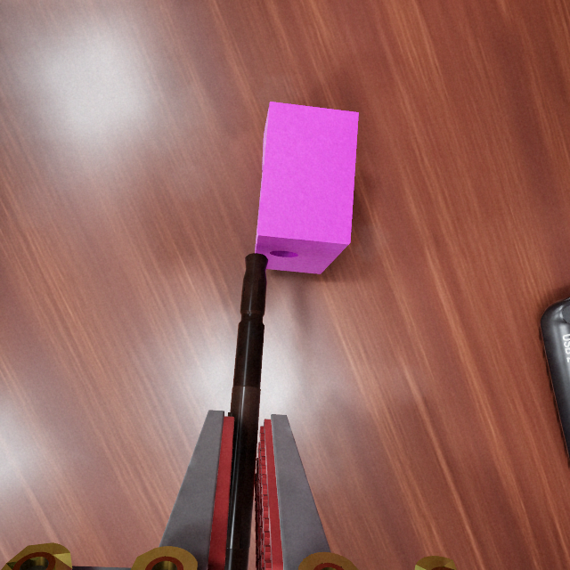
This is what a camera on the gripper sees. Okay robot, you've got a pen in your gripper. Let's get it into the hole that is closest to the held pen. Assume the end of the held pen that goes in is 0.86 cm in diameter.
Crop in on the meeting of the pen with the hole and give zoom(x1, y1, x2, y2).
zoom(180, 220, 310, 350)
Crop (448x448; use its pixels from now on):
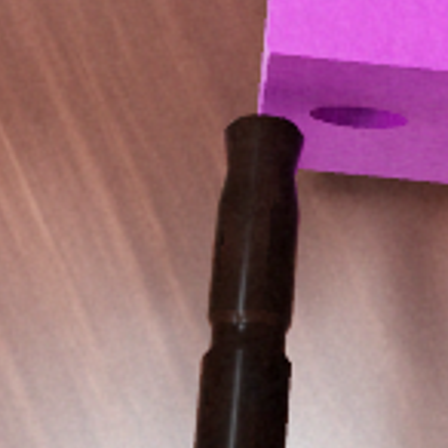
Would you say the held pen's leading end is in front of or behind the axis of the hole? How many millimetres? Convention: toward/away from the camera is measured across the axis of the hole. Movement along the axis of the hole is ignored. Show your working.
Leading end at (264, 127), hole at (358, 117)
Gap along the axis ≈ 3.4 mm
Pushed straight in, it lands at (267, 94)
Its miss has a component of 15.0 px toward the viewer
Scale that way ≈ 2.16 px/mm
Offset = 15.0 / 2.16 = 6.9 mm
Final answer: 6.9 mm in front
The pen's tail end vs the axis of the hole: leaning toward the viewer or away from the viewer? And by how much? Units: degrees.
11° toward
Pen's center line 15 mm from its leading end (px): (253, 271)
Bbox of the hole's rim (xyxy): [309, 105, 407, 128]
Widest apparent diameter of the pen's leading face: 83 px
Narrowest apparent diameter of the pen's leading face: 32 px
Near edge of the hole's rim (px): (360, 106)
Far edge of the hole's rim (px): (356, 127)
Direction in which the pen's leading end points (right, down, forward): [0.05, -0.94, 0.33]
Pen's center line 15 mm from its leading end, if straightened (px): (250, 277)
